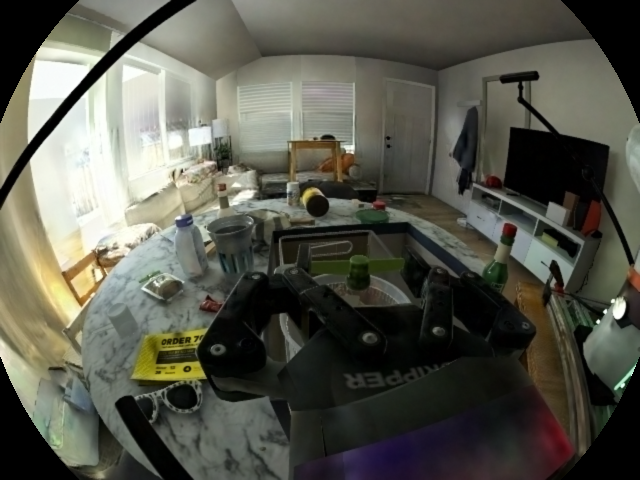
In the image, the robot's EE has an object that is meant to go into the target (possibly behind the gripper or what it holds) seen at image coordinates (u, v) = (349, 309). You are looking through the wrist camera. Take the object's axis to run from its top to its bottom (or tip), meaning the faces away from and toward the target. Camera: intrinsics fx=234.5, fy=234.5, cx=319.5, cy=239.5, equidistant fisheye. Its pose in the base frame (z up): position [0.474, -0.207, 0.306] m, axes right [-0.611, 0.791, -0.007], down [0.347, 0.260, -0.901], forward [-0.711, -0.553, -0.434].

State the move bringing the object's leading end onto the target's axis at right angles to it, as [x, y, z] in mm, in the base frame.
[-8.3, -9.4, 0.0]

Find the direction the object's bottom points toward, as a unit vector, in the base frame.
[-0.01, 0.00, -1.00]

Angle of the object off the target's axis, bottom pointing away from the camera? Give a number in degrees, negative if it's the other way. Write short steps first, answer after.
Bottom at [357, 285]
20 mm back along its center line: [359, 261]
If it were straight, that would be at [359, 261]
The difference has a component of 0.1 px towards the camera
At about 0.76 px/mm, that's 0.1 / 0.76 = 0.1 mm
Its top leans asin(0.1 / 20) = 0° that way
=> 0

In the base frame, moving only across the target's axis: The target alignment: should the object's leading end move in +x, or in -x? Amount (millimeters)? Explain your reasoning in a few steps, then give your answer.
Move right ≈ -4.5 mm, along [-0.46, 0.89, 0.00]
Move away from the camera ≈ 11.7 mm, along [-0.89, -0.46, 0.00]
x: -4.5 × -0.46 + 11.7 × -0.89 = -8.3 mm
=> 8.3 mm -x

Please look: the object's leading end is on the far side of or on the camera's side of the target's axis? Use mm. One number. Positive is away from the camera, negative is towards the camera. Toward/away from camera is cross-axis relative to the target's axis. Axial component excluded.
-11.7

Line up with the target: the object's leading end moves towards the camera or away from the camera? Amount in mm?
11.7 mm away

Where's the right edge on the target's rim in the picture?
[413, 313]

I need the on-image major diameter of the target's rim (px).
130

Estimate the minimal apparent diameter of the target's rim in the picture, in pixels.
89

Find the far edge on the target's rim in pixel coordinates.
[352, 273]

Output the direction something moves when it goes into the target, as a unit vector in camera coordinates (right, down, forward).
[0.01, 0.90, 0.43]

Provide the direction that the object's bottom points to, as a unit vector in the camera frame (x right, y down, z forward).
[0.01, 0.90, 0.44]

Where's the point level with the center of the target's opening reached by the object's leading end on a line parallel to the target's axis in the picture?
[353, 319]
